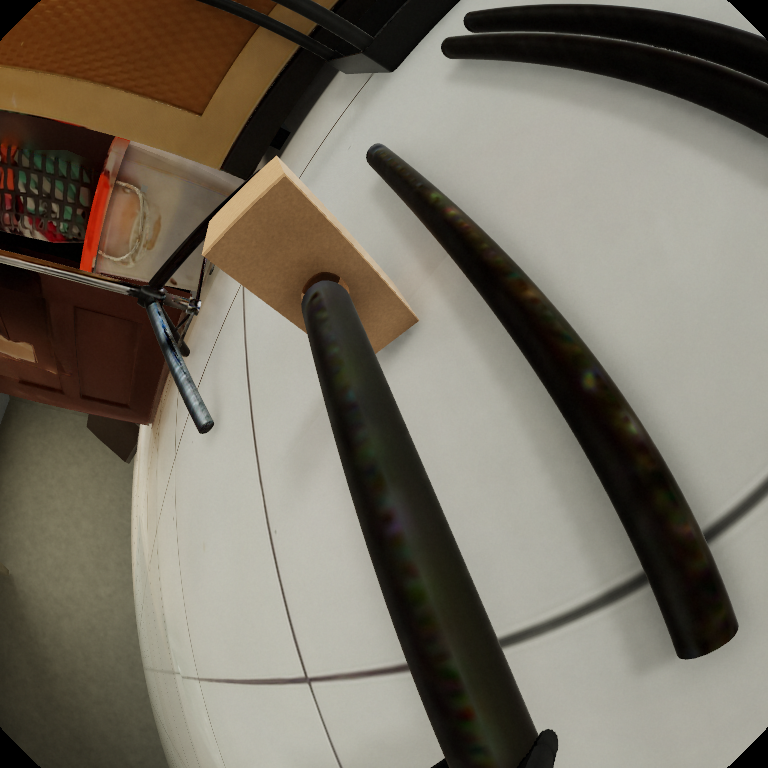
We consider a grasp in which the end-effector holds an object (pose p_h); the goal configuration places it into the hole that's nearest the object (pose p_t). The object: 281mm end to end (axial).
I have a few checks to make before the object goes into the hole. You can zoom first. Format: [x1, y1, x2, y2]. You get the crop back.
[190, 230, 390, 430]
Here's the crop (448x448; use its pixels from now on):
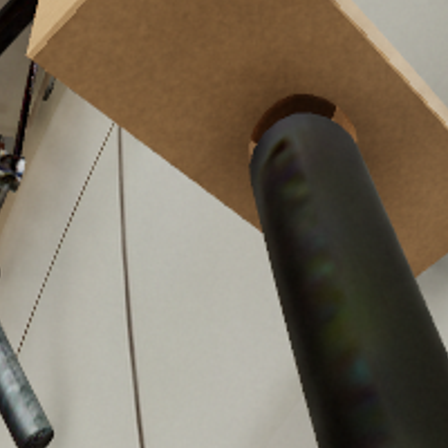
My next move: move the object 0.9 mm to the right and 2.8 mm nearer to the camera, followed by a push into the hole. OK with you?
No. That move goes the wrong way. Move the object 0.9 mm to the right and 2.8 mm further from the camera. Then slide it straight in.
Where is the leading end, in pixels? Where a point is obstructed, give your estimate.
(302, 162)
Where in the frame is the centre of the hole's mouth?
(301, 143)
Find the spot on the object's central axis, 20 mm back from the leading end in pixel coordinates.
(329, 242)
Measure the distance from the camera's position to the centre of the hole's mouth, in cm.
13.5 cm
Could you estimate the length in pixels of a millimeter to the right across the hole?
6.0
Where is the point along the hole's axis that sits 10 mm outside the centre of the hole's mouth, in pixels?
(313, 176)
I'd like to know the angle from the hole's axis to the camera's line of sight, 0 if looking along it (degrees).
34
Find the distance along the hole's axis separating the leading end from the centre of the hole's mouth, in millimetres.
9.2
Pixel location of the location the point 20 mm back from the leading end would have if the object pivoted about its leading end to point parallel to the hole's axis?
(332, 241)
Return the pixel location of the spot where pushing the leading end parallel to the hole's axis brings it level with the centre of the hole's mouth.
(291, 133)
